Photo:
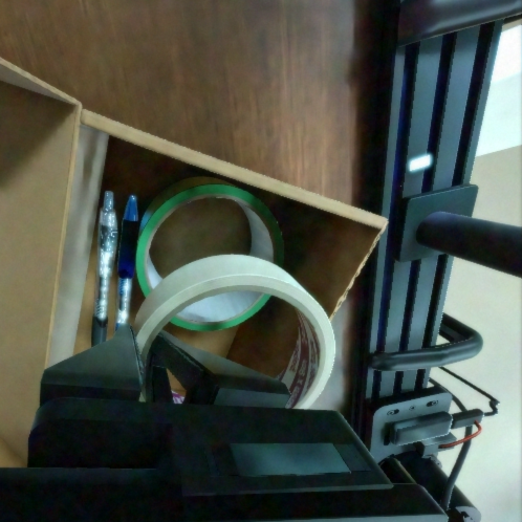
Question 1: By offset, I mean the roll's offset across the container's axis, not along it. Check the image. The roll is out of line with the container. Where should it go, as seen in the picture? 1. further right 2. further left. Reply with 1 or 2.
2

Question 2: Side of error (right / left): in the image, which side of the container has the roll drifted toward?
Right

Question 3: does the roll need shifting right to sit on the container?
no

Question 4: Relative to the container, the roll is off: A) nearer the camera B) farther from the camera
A

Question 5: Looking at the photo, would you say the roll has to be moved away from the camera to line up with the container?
Yes
